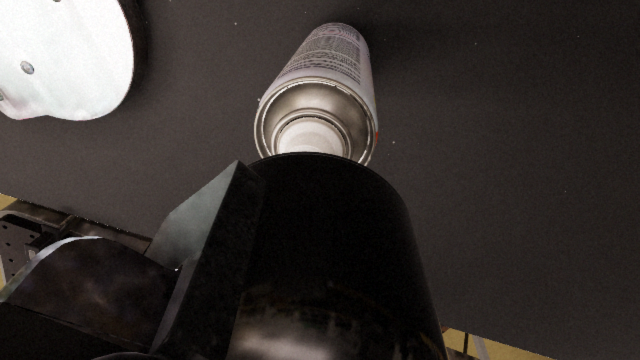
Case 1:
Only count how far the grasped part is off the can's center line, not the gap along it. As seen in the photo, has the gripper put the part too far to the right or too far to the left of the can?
It has put it too far to the right.
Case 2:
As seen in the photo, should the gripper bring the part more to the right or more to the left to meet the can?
It should bring it more to the left.
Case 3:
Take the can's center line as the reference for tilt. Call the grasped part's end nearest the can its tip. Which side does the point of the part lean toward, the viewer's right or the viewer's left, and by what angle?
The viewer's left, 3°
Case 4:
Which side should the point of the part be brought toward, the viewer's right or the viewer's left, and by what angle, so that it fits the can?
The viewer's right, 3°
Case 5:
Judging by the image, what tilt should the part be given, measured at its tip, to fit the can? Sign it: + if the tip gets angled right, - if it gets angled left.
3°
